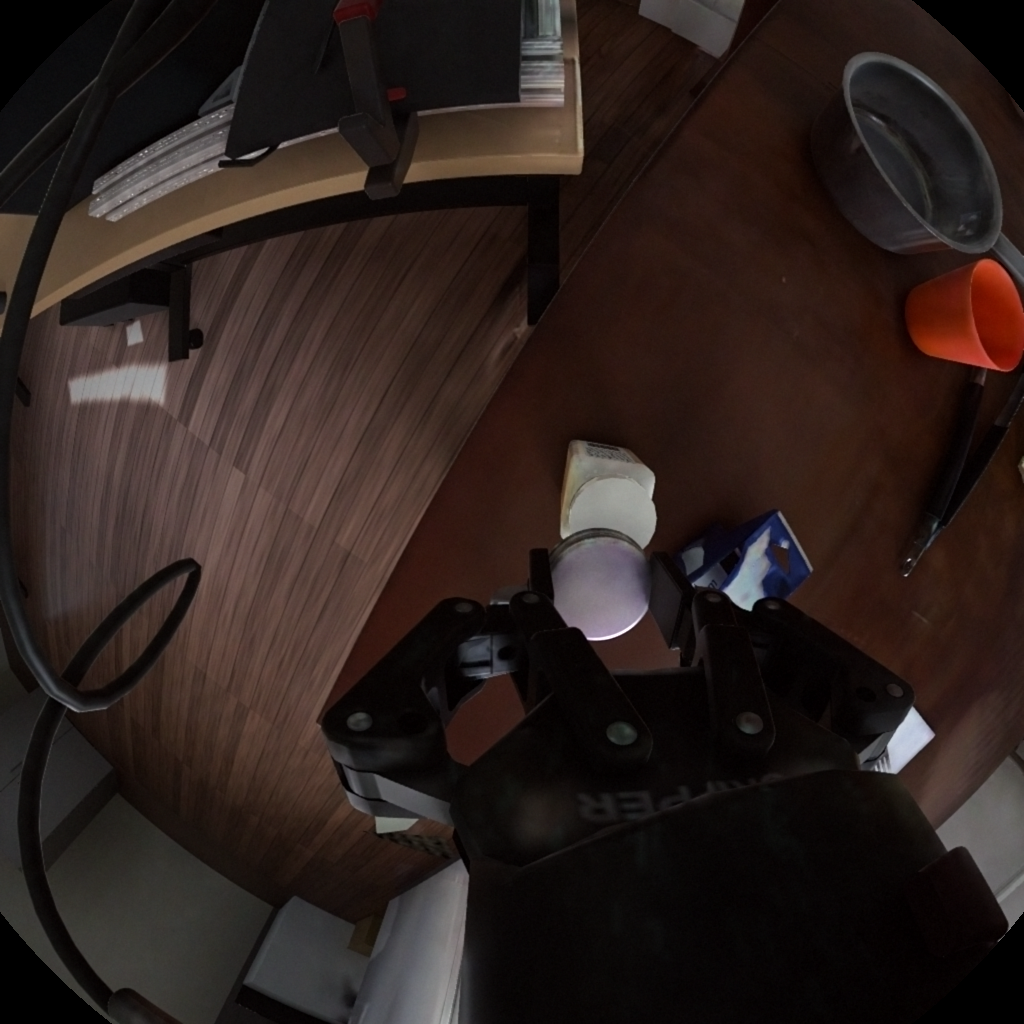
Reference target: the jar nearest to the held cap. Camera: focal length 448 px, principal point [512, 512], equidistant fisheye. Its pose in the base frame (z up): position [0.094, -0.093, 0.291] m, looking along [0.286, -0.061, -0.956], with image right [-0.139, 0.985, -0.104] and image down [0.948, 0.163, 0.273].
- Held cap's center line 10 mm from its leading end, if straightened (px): [597, 592]
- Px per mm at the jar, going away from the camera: 2.2

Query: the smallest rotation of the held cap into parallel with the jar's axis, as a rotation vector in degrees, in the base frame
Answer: [5, 3, 0]

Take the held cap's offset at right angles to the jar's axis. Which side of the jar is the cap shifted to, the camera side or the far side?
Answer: The far side, 13.6 mm.

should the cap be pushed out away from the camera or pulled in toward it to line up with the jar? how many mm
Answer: pulled in toward the camera, 13.6 mm
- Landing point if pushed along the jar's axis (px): [591, 557]
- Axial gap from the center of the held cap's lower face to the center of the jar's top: 26.0 mm
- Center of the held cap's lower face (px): [595, 581]

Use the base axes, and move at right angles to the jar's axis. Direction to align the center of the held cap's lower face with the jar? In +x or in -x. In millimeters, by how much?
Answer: -x, 18.1 mm

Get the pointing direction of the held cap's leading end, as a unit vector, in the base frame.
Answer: [0.05, -0.08, -1.00]
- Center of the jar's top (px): [613, 521]

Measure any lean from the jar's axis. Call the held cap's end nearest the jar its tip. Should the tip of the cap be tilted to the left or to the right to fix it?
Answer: The tip should be tilted to the right.
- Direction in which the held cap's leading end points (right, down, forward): [0.02, -0.23, 0.97]

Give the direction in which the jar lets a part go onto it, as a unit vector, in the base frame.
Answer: [0.00, 0.00, -1.00]
